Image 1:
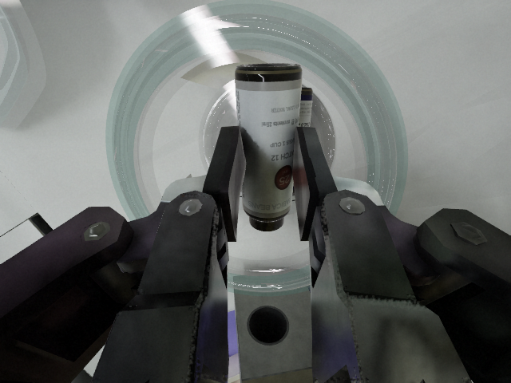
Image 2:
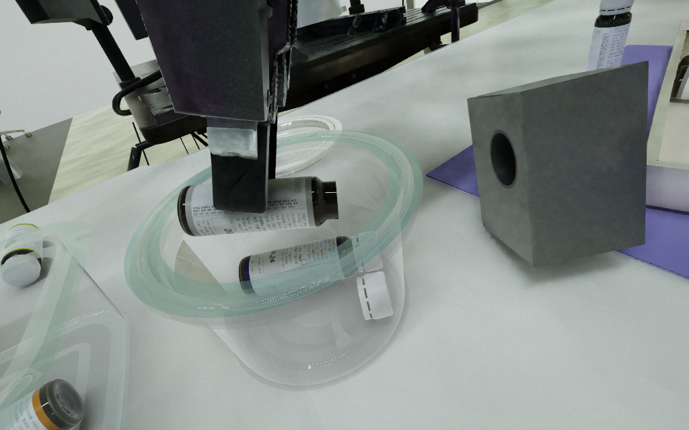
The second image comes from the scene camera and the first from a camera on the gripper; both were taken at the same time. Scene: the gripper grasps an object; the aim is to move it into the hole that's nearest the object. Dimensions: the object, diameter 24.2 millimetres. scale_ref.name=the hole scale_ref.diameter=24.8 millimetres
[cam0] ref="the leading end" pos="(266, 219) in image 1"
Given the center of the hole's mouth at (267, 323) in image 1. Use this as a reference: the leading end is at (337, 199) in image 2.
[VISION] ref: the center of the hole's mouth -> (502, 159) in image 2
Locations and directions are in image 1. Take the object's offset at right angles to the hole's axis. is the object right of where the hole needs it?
no

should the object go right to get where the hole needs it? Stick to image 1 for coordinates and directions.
yes

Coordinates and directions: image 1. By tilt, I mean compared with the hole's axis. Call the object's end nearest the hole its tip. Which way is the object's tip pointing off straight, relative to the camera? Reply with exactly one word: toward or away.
away

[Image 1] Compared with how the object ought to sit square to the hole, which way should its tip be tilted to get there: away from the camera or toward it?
Toward it

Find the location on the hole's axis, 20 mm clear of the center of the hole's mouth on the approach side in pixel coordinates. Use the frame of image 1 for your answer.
(268, 301)

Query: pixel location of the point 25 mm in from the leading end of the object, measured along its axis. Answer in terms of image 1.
(267, 177)

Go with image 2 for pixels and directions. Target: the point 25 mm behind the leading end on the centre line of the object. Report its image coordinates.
(284, 203)

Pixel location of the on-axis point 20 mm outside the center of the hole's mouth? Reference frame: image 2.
(459, 169)

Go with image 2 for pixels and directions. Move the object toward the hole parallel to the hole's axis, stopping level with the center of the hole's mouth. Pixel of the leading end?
(504, 160)

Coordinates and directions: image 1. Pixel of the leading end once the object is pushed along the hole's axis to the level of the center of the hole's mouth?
(264, 323)
